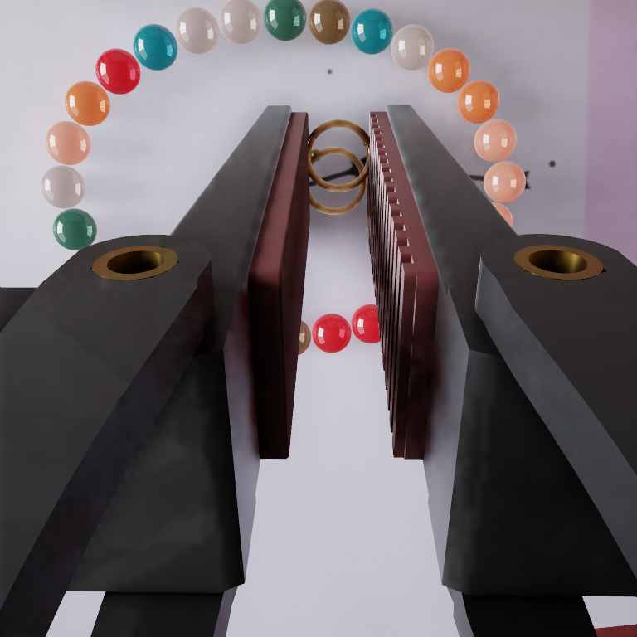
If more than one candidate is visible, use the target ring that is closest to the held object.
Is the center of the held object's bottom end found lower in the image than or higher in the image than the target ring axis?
higher
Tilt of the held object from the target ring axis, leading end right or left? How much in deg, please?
5° right
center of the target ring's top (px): (333, 179)
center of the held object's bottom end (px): (340, 155)
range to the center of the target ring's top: 12.9 cm
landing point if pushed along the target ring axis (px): (338, 156)
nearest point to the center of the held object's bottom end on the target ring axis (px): (335, 178)
